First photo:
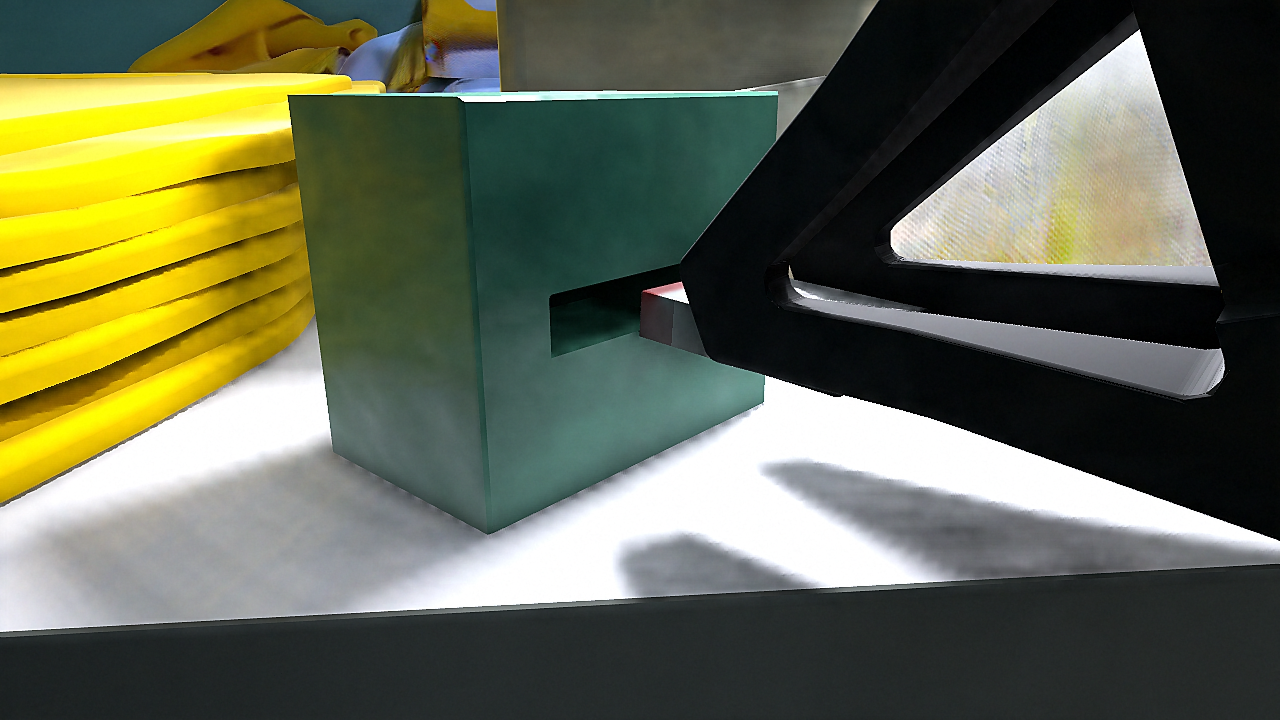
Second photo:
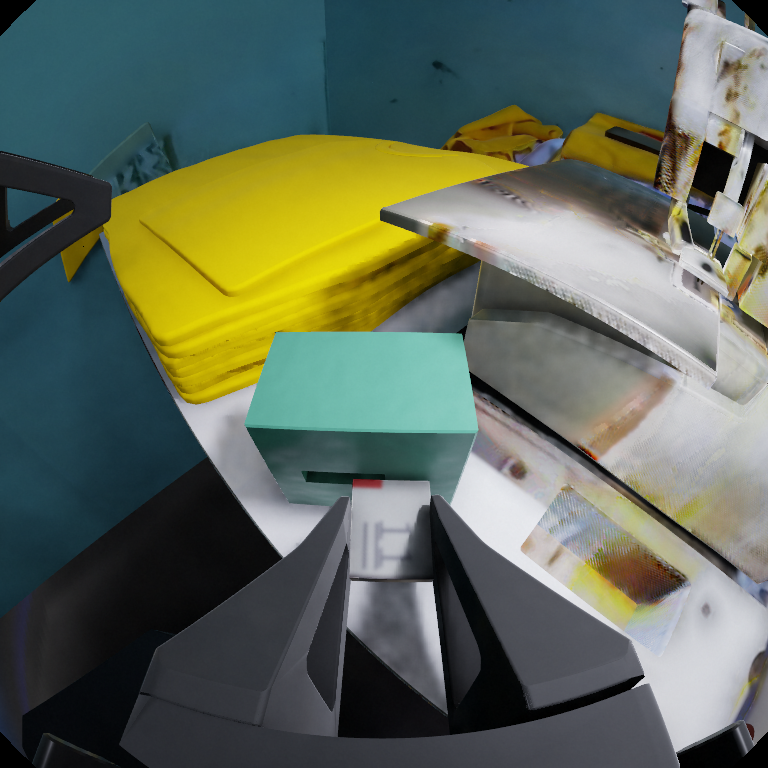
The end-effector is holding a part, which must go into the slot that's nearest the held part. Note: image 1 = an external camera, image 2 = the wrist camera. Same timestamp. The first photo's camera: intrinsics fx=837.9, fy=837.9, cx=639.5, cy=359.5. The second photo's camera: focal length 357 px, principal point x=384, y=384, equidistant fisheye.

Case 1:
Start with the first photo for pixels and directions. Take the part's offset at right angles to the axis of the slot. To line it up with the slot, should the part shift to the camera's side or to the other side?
the camera's side

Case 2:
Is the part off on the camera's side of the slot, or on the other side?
the other side

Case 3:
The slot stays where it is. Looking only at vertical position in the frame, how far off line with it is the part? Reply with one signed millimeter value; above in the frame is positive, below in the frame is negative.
+3 mm

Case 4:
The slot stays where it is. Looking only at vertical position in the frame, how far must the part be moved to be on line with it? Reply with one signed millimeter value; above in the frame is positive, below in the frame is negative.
-3 mm

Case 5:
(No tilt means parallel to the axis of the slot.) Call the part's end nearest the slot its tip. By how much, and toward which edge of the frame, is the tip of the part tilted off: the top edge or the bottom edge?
3° toward the top edge

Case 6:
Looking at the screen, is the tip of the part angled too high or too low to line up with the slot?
Too high
